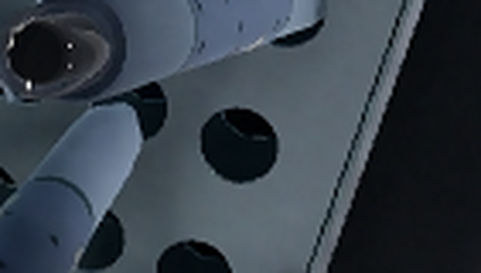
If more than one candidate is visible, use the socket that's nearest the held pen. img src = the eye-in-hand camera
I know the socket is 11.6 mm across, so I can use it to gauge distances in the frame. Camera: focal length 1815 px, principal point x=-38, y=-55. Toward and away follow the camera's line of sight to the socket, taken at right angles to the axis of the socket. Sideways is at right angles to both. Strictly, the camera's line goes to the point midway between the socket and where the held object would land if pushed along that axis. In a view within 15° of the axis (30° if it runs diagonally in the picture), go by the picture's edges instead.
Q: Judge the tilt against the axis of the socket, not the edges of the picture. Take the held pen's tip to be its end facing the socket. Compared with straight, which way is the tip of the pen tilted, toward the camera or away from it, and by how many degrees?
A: Away from the camera, 3°
